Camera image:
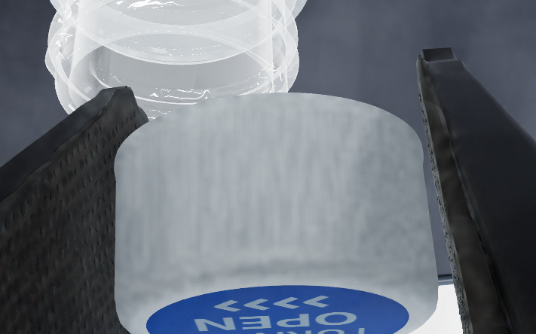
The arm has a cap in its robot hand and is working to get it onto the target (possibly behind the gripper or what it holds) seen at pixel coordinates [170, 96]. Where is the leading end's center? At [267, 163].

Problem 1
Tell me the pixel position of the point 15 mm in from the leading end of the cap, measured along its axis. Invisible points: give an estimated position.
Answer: [275, 309]

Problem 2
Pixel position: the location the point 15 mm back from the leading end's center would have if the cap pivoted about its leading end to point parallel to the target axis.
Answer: [270, 304]

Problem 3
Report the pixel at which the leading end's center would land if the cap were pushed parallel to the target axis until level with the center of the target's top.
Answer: [265, 101]

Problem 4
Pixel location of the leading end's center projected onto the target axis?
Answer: [168, 158]

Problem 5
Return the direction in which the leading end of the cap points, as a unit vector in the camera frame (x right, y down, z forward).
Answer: [-0.01, -0.86, 0.50]

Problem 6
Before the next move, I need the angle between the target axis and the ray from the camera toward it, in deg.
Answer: 56 degrees

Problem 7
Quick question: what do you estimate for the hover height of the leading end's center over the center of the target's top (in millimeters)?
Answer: 8 mm

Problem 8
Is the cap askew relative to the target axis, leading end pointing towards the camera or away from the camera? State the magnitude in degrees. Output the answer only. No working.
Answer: towards, 5 degrees

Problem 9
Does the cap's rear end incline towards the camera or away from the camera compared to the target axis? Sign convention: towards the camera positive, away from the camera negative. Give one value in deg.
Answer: -5

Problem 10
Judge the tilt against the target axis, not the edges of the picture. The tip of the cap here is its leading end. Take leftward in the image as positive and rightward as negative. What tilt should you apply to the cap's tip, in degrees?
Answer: -2°

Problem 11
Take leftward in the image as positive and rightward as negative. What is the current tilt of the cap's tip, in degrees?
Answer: 2°

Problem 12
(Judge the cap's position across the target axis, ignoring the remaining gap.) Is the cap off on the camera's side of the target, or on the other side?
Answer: the other side

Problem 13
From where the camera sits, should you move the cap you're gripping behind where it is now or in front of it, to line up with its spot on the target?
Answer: In front
